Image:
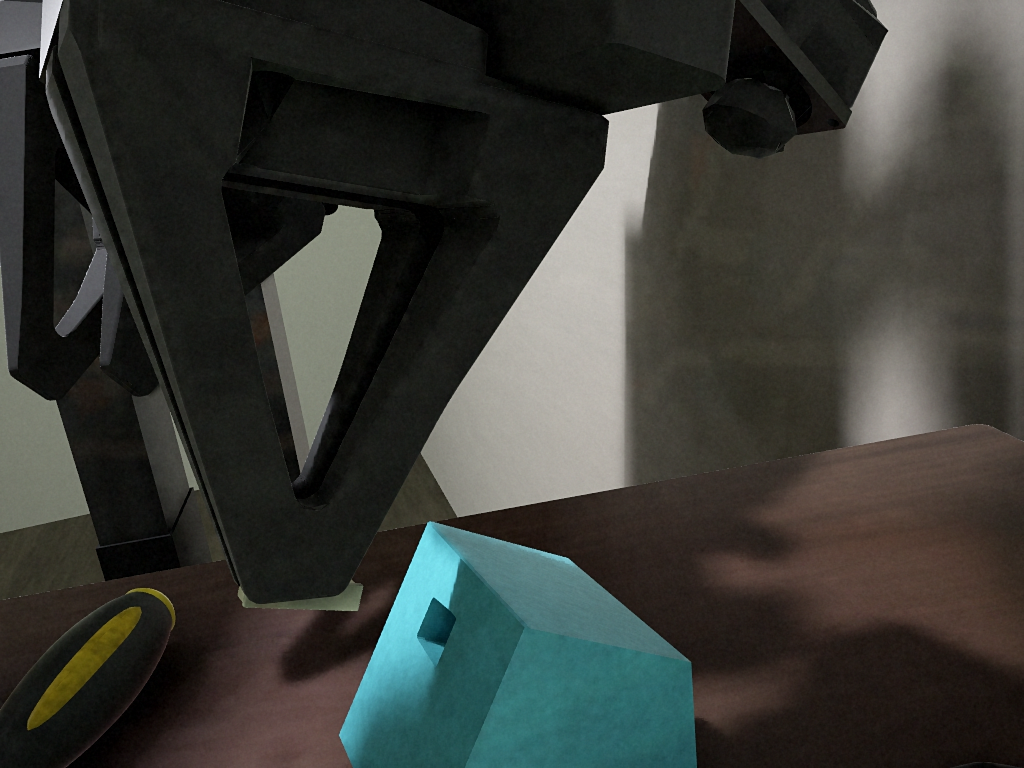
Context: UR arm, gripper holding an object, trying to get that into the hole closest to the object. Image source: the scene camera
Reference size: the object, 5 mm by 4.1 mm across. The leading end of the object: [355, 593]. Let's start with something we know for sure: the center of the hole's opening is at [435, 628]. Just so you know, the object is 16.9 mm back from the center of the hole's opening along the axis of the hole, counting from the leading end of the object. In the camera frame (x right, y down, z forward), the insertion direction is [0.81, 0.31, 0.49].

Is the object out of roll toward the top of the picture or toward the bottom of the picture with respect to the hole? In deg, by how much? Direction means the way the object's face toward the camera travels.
Up, 8°
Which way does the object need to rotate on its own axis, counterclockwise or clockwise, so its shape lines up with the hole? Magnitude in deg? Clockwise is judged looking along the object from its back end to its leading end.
Clockwise, 8°
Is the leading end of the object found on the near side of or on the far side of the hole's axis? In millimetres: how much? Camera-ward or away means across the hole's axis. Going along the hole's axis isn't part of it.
Near side, 2.7 mm
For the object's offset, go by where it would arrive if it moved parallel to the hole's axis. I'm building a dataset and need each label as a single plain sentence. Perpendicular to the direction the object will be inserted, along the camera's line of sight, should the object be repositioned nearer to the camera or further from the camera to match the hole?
It should be repositioned further from the camera.
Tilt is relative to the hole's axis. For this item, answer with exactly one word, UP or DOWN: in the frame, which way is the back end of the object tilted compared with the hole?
DOWN
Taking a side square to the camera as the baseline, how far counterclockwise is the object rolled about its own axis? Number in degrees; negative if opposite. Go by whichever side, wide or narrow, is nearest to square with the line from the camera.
-17
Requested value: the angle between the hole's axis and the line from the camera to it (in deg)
61°
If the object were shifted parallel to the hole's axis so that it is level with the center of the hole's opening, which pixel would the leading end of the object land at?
[446, 612]
